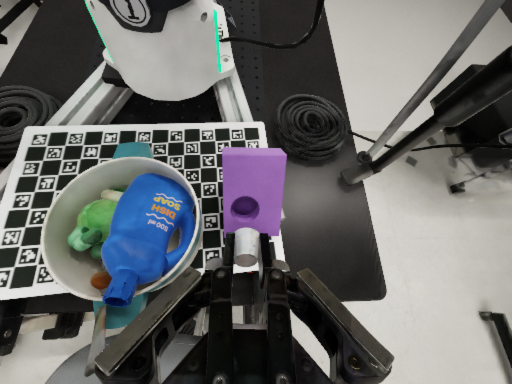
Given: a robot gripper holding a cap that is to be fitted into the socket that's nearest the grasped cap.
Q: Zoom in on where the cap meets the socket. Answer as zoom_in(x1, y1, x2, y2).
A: zoom_in(200, 170, 300, 270)
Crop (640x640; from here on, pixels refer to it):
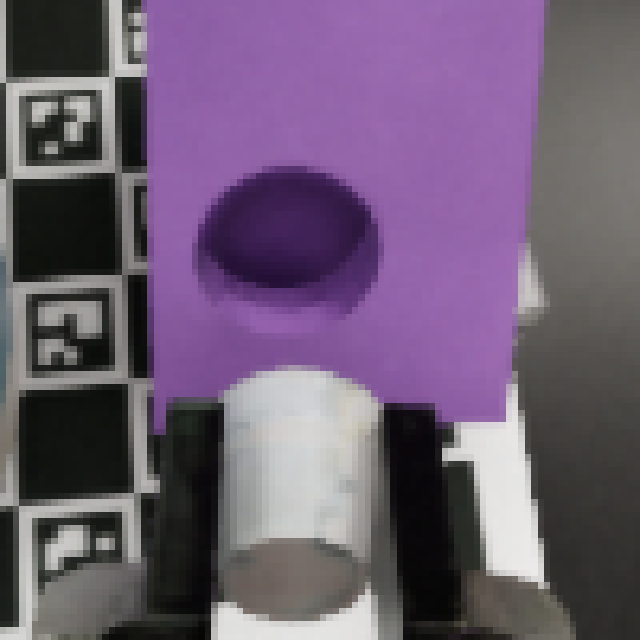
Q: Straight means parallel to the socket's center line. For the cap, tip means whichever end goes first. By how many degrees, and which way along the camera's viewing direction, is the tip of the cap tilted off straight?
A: 14.9° toward the camera
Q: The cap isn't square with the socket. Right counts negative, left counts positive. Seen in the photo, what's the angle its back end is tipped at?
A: 6.2°
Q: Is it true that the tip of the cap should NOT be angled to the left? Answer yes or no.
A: no
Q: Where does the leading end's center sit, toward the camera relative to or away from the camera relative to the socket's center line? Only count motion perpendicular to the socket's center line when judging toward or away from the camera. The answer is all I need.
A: Away
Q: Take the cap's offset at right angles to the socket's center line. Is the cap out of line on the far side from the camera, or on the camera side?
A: On the far side from the camera, 15.0 mm.
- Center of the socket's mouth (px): x=288, y=254
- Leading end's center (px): x=296, y=427
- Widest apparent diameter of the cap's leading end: 183 px
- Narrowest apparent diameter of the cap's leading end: 121 px
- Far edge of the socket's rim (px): x=298, y=335
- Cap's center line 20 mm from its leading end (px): x=294, y=554
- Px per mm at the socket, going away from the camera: 6.1
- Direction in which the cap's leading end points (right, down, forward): [-0.02, -0.63, 0.78]
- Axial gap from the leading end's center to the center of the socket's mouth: 21.4 mm
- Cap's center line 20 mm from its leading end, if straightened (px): x=307, y=523
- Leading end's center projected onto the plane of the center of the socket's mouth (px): x=286, y=344
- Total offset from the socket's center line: 15.1 mm
